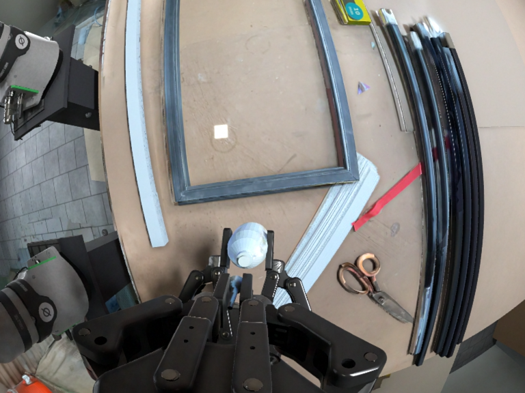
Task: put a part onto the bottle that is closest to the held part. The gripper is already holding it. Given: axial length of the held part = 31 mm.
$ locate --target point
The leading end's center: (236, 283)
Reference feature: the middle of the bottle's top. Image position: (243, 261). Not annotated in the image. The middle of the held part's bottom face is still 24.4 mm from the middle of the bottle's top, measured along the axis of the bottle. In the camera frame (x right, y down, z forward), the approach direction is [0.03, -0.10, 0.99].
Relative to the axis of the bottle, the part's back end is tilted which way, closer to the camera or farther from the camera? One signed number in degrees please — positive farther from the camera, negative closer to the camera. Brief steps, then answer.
Leading end at (236, 283)
30 mm back along its center line: (230, 305)
If it were straight, that would be at (229, 305)
The difference has a component of 0.5 px farther from the camera
At about 1.33 px/mm, that's 0.5 / 1.33 = 0.4 mm
Its back end leans asin(0.4 / 30) = 1° that way, so its leading end points closer to the camera
Final answer: 1

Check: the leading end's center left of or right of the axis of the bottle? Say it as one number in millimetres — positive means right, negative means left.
-0.6

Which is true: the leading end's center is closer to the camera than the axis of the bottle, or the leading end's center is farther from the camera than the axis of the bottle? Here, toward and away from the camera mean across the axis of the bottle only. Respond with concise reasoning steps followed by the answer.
Leading end at (236, 283), bottle at (243, 261)
Gap along the axis ≈ 24.4 mm
Pushed straight on, it lands at (240, 269)
Its miss has a component of 8.8 px farther from the camera
Scale that way ≈ 1.12 px/mm
Offset = 8.8 / 1.12 = 7.9 mm
Final answer: Farther
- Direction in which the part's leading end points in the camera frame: [0.03, -0.11, 0.99]
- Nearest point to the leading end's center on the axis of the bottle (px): (240, 274)
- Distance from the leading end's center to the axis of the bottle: 7.9 mm
